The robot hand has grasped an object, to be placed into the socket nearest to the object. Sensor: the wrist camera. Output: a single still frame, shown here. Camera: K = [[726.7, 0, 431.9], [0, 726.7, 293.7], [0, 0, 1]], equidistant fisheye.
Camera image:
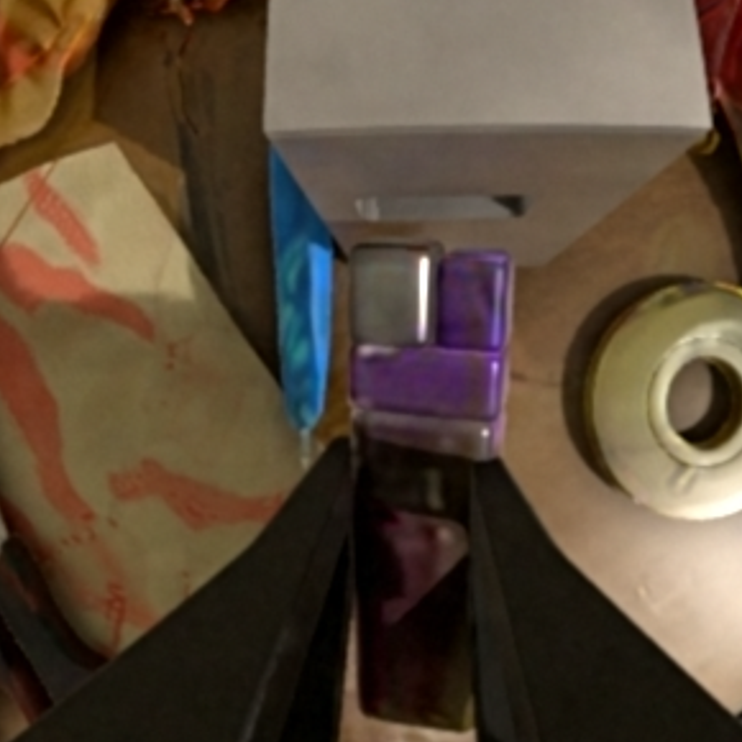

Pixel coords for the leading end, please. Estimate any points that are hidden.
(431, 241)
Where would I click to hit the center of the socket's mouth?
(444, 208)
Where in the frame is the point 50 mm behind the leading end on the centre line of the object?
(423, 562)
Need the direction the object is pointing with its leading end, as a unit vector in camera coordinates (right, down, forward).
[0.03, -0.99, -0.17]
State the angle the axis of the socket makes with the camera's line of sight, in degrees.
78 degrees
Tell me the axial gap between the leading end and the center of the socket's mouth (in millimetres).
6 mm
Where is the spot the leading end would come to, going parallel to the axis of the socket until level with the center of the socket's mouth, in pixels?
(430, 200)
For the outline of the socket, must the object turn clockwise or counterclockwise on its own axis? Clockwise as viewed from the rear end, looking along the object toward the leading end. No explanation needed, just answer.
Clockwise
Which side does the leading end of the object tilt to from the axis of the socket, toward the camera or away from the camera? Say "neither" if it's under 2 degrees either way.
Toward
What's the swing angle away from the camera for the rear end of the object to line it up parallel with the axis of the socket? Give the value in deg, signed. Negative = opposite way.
-15
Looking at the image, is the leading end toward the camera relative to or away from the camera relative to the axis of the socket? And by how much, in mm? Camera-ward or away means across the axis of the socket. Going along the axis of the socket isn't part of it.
Toward, 5 mm
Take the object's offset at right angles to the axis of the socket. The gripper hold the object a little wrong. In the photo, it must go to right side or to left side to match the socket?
Right side
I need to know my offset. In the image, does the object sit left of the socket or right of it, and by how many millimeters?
Left of it, 2 mm
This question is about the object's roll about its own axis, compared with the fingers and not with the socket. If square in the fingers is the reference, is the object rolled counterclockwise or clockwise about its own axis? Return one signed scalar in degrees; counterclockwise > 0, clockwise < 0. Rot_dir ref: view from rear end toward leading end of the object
11
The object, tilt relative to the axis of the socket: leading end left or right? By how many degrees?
Right, 3 degrees
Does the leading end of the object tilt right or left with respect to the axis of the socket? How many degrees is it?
Right, 3 degrees
